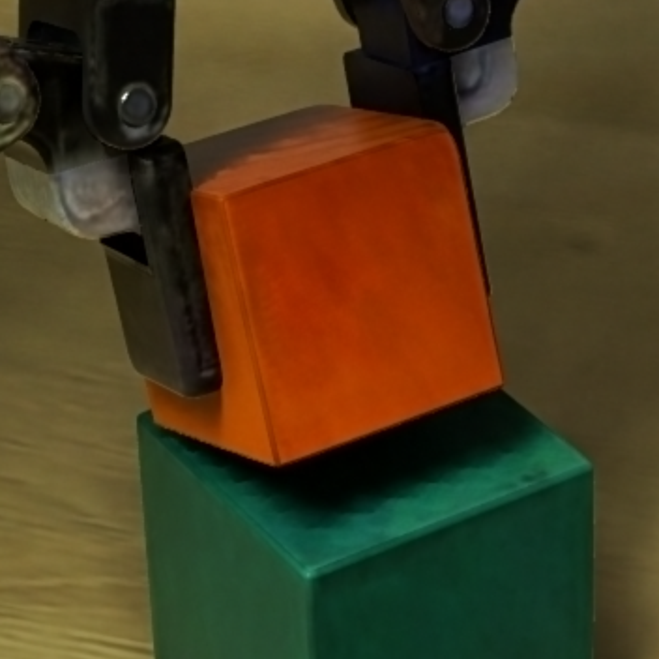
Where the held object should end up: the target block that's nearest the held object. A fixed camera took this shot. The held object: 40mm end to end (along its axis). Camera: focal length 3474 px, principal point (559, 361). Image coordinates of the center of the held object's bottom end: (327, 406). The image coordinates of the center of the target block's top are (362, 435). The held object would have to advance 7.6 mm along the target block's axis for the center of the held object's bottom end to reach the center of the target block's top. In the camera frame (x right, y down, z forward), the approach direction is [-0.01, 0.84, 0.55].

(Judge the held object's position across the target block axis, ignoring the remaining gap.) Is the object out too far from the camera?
No

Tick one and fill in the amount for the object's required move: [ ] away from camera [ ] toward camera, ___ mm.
Away from camera, 3.2 mm

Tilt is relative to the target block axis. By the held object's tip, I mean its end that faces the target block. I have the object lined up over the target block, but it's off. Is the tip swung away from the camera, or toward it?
Toward the camera.

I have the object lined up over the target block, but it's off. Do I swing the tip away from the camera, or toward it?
Away from the camera.

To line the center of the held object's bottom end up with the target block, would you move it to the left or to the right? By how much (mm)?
right, 5.0 mm

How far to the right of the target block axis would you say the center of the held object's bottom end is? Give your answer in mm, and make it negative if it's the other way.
-5.0

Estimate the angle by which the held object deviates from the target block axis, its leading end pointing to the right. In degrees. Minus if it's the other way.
+9

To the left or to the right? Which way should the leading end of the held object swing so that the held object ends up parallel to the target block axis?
left

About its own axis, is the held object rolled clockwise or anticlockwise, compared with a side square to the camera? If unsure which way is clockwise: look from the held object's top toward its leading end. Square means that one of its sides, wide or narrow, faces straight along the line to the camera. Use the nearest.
anticlockwise

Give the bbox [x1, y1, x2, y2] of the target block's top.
[131, 310, 598, 576]

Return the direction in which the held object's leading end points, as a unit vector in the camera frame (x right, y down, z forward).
[0.18, 0.94, 0.28]

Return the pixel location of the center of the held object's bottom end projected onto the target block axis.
(361, 393)

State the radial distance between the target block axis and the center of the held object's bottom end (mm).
5.9 mm
